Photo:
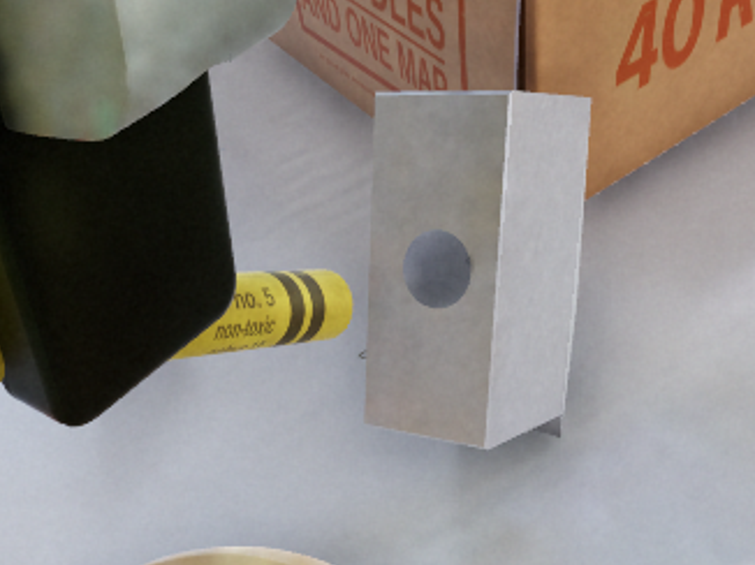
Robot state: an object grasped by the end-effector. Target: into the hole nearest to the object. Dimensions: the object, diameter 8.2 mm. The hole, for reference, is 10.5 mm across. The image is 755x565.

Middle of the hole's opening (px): [436, 269]
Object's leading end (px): [325, 304]
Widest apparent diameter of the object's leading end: 70 px
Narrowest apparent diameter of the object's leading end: 57 px
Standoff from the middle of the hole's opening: 25 mm
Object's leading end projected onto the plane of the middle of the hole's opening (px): [431, 283]
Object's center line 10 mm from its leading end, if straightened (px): [273, 315]

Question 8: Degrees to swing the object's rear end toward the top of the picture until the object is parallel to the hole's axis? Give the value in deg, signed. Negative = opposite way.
-4

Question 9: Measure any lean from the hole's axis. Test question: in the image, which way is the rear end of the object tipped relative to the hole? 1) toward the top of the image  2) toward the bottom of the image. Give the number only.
1

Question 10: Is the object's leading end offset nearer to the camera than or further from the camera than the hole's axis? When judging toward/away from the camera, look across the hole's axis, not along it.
Further

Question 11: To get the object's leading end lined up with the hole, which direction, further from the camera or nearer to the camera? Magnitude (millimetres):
1 mm nearer
